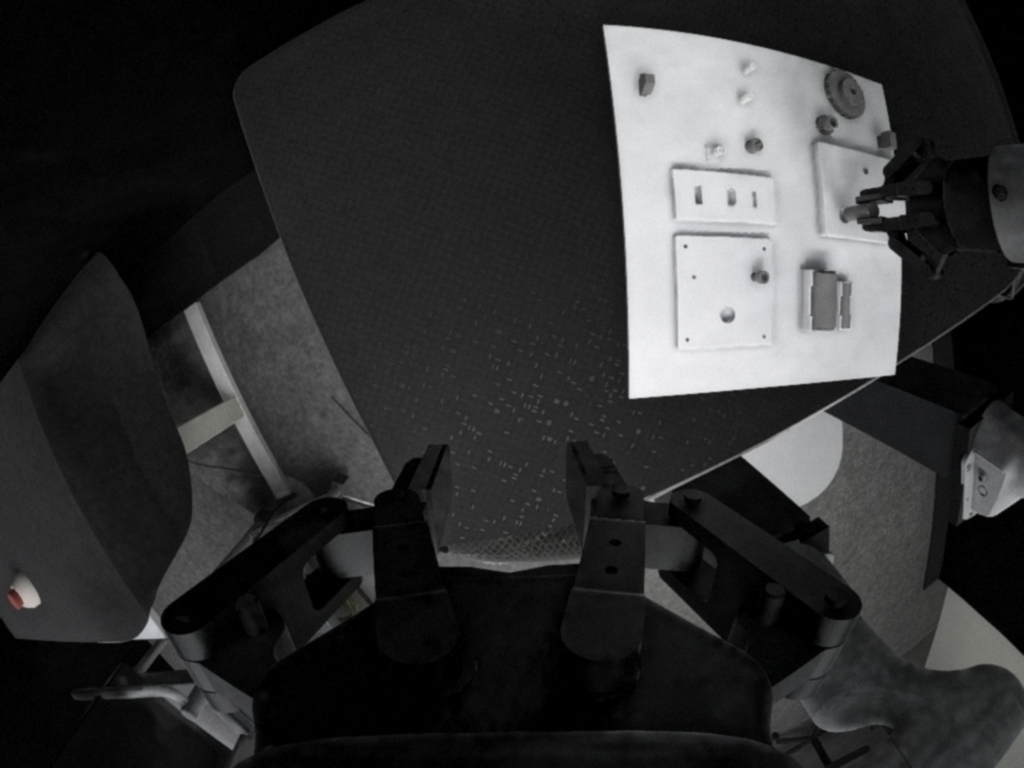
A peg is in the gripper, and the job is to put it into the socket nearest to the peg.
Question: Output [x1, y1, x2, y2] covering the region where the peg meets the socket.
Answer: [820, 170, 920, 270]
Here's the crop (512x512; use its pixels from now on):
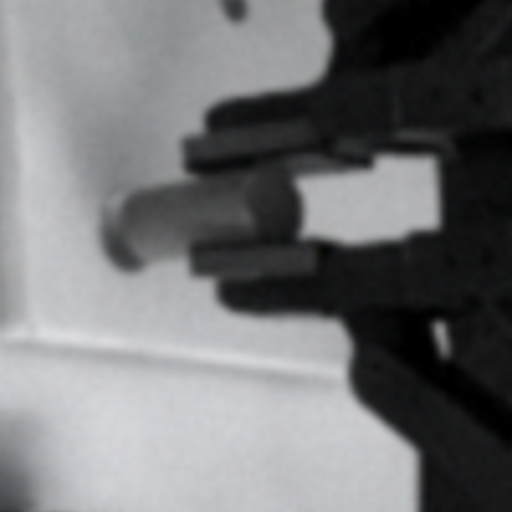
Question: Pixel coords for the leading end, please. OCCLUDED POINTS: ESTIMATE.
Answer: (149, 226)
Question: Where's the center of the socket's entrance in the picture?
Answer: (126, 234)
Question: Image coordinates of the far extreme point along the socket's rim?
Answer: (152, 231)
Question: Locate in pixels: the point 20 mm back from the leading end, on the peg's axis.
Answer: (197, 218)
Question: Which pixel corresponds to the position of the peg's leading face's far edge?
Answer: (177, 223)
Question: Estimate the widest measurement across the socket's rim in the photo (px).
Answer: 78
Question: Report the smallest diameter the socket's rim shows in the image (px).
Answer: 51
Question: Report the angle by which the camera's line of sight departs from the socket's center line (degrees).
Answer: 43.8
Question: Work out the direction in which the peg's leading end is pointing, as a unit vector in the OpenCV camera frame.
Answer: [0.17, -0.25, 0.95]
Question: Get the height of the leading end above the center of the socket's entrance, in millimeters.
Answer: 14
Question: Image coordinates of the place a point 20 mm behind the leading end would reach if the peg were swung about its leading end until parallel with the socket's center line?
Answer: (210, 221)
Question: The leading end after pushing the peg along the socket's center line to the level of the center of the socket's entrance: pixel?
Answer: (107, 230)
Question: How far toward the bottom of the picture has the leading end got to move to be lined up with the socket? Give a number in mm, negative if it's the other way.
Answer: 1
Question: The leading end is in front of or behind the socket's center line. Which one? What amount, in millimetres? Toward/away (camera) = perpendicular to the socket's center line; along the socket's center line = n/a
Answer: 6 mm in front
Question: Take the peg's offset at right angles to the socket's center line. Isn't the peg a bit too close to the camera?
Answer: Yes
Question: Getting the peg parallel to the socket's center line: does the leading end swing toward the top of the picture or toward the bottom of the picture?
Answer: Up
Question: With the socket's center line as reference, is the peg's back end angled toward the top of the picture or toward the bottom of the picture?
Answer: Up
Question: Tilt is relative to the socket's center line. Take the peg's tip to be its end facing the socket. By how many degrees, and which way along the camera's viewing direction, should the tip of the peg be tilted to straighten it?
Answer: 10.4° toward the camera
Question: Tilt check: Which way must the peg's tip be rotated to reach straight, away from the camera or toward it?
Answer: The tip must be rotated 10.4° toward the camera.
